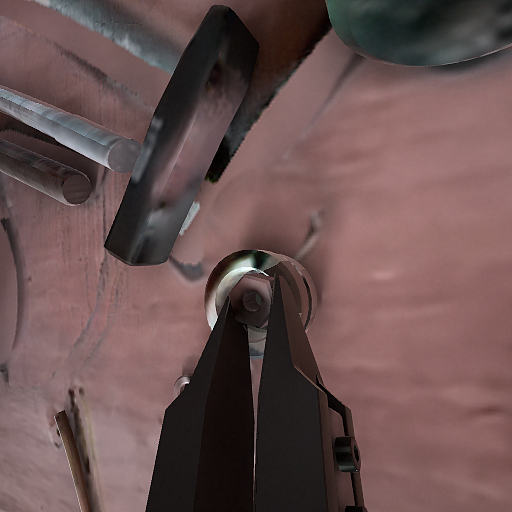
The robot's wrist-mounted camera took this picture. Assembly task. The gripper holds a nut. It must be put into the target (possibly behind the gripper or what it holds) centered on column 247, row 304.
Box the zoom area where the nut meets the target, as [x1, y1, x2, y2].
[170, 160, 410, 400]
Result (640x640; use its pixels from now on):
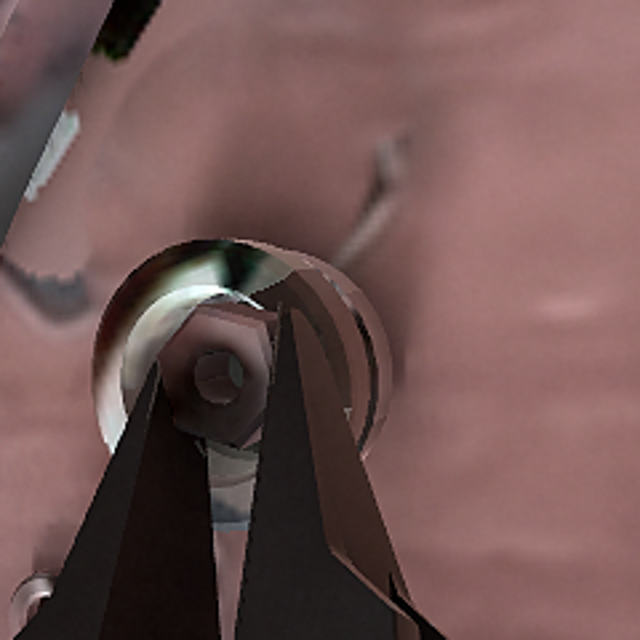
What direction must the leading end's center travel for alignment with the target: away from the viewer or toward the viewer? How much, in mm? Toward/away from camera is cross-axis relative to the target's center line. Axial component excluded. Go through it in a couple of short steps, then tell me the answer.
Leading end at (253, 366), target at (205, 385)
Gap along the axis ≈ 5.4 mm
Pushed straight in, it lands at (272, 361)
Its miss has a component of 70.5 px toward the viewer
Scale that way ≈ 7.09 px/mm
Offset = 70.5 / 7.09 = 9.9 mm
=> Away, 9.9 mm
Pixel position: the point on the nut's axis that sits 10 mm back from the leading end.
(214, 377)
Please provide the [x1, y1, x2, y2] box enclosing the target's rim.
[123, 287, 297, 484]
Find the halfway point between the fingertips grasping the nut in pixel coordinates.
(228, 322)
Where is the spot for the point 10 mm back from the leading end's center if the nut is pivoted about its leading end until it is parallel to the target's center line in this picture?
(214, 378)
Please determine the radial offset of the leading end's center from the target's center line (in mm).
10.0 mm
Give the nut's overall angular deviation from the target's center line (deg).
1 degree
